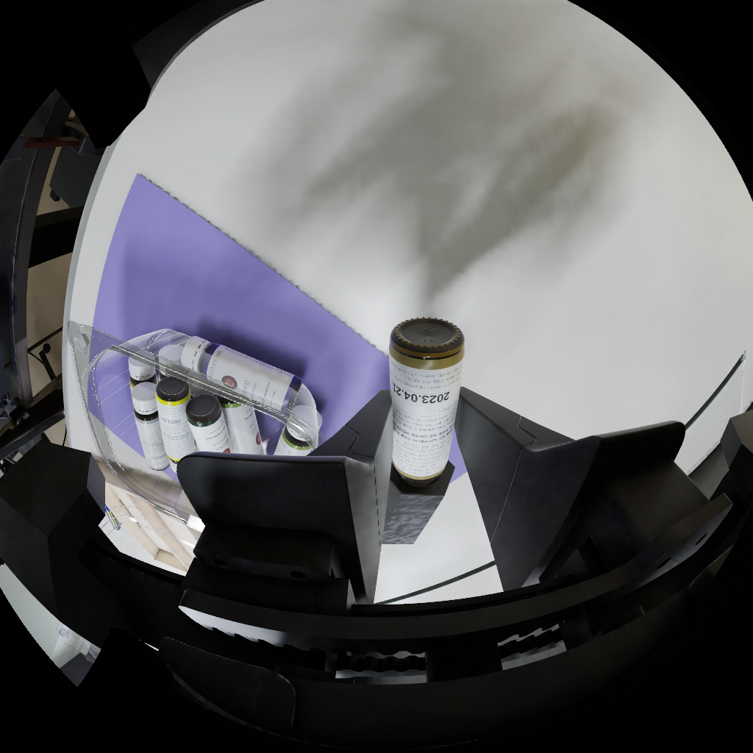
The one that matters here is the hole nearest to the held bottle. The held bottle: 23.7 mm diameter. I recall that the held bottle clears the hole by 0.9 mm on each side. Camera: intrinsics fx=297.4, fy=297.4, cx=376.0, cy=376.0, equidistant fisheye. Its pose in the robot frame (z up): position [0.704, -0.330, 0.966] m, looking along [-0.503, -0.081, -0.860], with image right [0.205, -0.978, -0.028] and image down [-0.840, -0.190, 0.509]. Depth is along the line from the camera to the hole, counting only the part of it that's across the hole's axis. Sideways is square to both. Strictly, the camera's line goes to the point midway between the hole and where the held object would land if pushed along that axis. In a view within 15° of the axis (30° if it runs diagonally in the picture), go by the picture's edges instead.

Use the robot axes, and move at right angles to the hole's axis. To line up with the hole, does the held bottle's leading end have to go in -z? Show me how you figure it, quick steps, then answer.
Move right ≈ -1.9 mm, along [0.00, -0.93, 0.38]
Move away from the camera ≈ 9.1 mm, along [0.00, -0.38, -0.93]
z: -1.9 × 0.38 + 9.1 × -0.93 = -9.2 mm
Answer: Yes

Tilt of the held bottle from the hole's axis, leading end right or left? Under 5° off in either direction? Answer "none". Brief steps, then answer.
Leading end at [418, 472]
50 mm back along its center line: [425, 383]
If it were straight, that would be at [458, 379]
The difference has a component of 29.0 px left
At about 2.86 px/mm, that's 29.0 / 2.86 = 10.1 mm
Its rear end leans asin(10.1 / 50) = 12° that way, so its leading end points right
Answer: Right

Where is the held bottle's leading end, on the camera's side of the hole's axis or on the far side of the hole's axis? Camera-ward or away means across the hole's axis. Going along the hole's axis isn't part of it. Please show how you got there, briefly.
Leading end at [418, 472], hole at [417, 464]
Gap along the axis ≈ 5.0 mm
Pushed straight in, it lands at [415, 478]
Its miss has a component of 13.6 px towards the camera
Scale that way ≈ 1.49 px/mm
Offset = 13.6 / 1.49 = 9.1 mm
Answer: Camera's side

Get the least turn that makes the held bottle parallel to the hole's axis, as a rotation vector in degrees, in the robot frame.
[0, 5, -15]

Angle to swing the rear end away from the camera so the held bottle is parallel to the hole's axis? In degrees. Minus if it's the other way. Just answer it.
10

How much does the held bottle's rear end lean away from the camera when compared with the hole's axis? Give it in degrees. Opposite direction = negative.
-10

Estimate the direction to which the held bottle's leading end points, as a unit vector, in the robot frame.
[-0.96, -0.25, -0.09]

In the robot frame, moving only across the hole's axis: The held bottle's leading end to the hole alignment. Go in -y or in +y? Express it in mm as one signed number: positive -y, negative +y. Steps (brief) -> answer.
Move right ≈ -1.9 mm, along [0.00, -0.93, 0.38]
Move away from the camera ≈ 9.1 mm, along [0.00, -0.38, -0.93]
y: -1.9 × -0.93 + 9.1 × -0.38 = -1.7 mm
Answer: 1.7

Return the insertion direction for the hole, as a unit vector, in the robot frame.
[-1.00, 0.00, 0.00]
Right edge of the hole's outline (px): [441, 475]
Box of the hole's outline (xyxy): [392, 446, 442, 485]
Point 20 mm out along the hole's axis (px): [430, 435]
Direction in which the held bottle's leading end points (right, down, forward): [0.05, 0.81, 0.58]
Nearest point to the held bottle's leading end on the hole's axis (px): [420, 458]
